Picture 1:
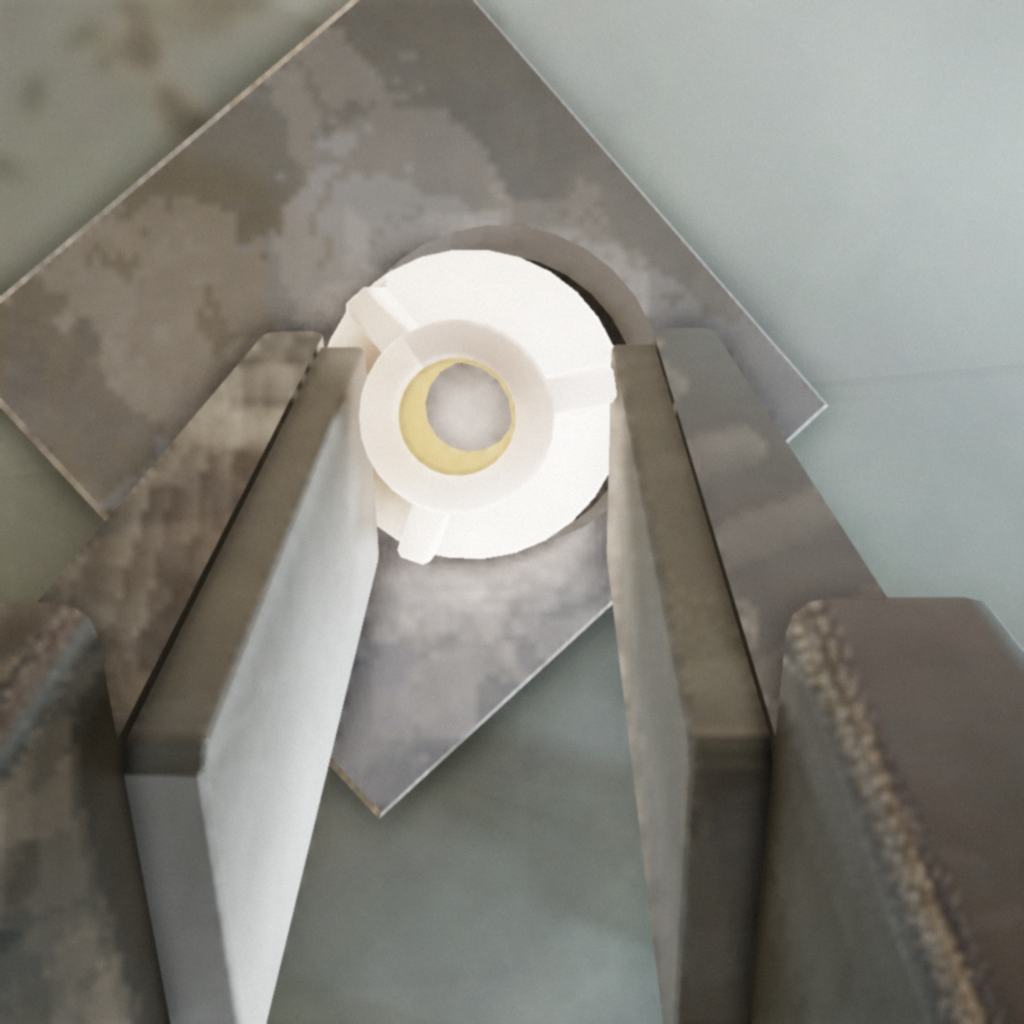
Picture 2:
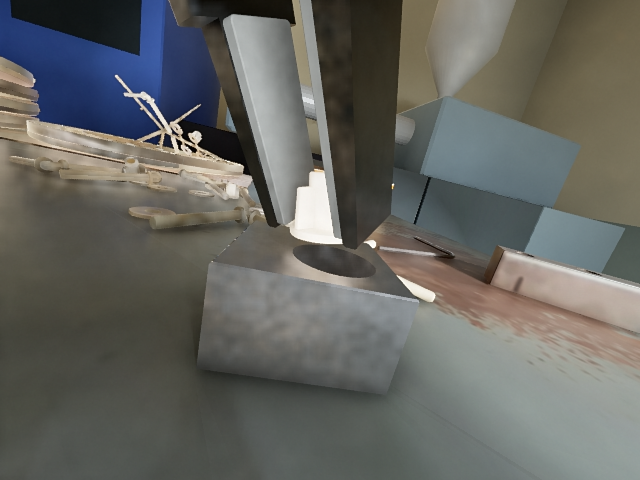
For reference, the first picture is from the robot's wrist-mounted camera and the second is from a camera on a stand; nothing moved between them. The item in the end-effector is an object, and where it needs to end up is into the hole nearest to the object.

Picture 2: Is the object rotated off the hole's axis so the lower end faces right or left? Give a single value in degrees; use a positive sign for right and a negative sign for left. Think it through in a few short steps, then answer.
Lower end at (327, 232)
10 mm back along its center line: (329, 201)
If it were straight, that would be at (334, 202)
The difference has a component of 5.7 px left
At about 3.24 px/mm, that's 5.7 / 3.24 = 1.8 mm
Its rear end leans asin(1.8 / 10) = 10° that way, so its lower end points right
So: +10
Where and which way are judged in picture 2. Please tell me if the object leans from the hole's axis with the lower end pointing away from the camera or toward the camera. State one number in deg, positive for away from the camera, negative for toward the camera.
+3
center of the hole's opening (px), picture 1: (504, 386)
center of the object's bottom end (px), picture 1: (471, 405)
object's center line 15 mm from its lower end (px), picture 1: (459, 415)
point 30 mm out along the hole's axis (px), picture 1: (548, 328)
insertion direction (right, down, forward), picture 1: [-0.10, 0.01, 1.00]
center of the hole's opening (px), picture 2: (334, 258)
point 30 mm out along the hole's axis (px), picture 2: (357, 165)
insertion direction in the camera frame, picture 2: [-0.22, 0.94, 0.25]
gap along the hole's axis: 8.0 mm
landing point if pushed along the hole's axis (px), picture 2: (321, 256)
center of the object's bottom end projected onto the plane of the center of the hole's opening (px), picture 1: (465, 415)
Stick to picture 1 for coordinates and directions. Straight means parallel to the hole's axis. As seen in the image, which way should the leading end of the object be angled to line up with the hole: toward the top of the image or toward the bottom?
bottom
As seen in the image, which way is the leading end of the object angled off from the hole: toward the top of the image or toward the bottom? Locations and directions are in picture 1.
top
